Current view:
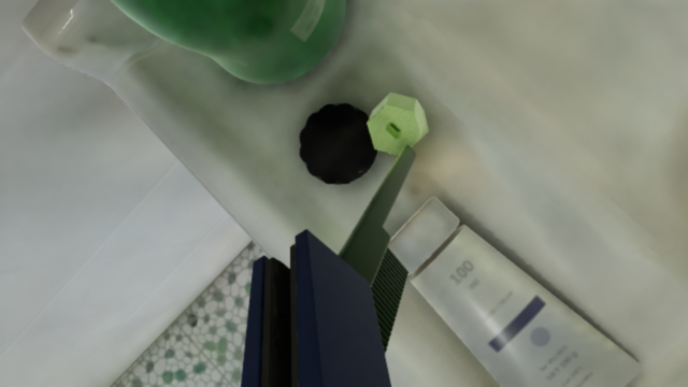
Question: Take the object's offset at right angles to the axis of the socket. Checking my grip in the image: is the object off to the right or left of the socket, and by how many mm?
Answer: Right, 11.4 mm

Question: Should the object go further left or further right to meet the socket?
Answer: left

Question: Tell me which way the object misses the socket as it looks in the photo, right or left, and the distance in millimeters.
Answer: Right, 11.4 millimeters

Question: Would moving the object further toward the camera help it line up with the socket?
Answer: Yes

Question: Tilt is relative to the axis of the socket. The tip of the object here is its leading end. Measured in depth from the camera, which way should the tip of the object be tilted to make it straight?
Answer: Toward the camera

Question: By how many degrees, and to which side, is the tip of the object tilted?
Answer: 5° to the right

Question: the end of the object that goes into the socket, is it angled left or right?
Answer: right

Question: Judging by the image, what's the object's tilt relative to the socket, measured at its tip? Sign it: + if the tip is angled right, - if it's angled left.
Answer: 5°
